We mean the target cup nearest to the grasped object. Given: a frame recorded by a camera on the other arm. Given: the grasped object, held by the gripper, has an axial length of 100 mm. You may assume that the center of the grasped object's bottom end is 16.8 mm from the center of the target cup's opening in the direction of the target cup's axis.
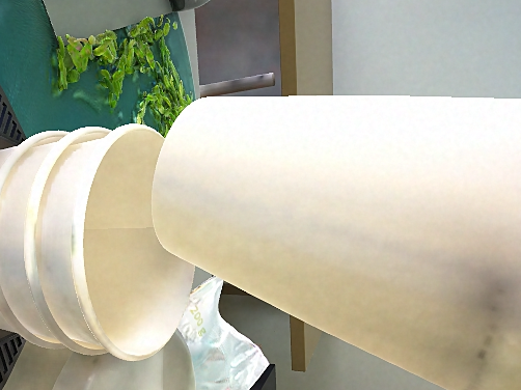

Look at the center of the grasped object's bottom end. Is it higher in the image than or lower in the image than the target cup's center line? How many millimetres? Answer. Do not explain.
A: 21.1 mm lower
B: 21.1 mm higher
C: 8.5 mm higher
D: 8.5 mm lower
B
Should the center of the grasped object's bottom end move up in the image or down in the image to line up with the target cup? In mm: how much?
Down, 21.1 mm
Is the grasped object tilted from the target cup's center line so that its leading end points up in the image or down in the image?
Up
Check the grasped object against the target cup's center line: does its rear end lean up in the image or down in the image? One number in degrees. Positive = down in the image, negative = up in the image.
15
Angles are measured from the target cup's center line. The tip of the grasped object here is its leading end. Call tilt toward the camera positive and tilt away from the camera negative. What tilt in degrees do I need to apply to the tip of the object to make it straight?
+5°
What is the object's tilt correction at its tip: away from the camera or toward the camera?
The tip needs 5° toward the camera.
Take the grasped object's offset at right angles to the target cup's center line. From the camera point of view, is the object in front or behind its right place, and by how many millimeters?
Behind, 2.7 mm
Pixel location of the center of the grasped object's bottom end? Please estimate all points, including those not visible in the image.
[196, 178]
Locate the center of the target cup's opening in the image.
[150, 243]
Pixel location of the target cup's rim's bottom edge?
[153, 350]
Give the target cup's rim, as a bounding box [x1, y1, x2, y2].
[82, 130, 193, 354]
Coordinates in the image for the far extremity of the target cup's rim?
[194, 236]
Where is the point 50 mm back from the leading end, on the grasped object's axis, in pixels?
[347, 215]
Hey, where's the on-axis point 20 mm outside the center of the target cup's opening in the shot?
[204, 243]
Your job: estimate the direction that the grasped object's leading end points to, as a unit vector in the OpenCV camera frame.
[-0.85, -0.28, 0.45]
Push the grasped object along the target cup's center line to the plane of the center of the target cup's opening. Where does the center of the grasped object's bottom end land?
[151, 181]
